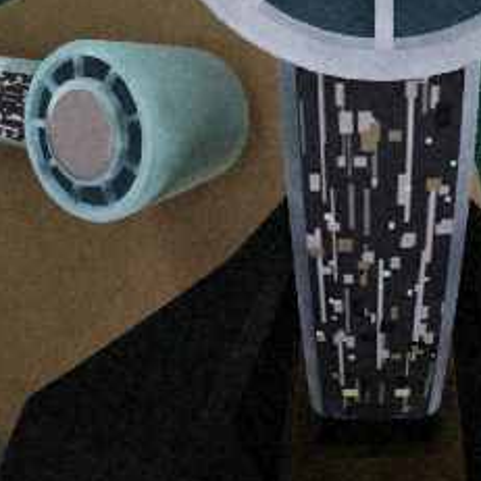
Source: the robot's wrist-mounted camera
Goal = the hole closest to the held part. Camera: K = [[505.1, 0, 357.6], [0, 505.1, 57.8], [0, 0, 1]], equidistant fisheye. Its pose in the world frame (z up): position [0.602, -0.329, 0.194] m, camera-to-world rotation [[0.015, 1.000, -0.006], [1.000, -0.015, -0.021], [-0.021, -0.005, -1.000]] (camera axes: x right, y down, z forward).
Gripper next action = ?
Swing the held part's tail end 3 degrees toward the viewer, pivoting on its leading end. Then push it straight in.
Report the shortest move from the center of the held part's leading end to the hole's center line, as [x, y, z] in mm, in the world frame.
[0.0, 0.2, 0.0]
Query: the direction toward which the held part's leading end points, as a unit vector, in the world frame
[0.95, -0.01, -0.30]
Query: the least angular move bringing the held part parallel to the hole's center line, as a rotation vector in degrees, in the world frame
[0, 3, 1]
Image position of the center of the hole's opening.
(376, 392)
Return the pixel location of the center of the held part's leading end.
(375, 371)
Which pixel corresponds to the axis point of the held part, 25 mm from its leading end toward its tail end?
(376, 306)
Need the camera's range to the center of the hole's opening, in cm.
14.6 cm
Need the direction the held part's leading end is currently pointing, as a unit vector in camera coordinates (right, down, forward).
[0.01, 0.96, 0.29]
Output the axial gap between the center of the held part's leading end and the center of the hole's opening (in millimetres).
10.7
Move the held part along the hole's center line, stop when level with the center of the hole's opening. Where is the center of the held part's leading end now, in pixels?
(375, 392)
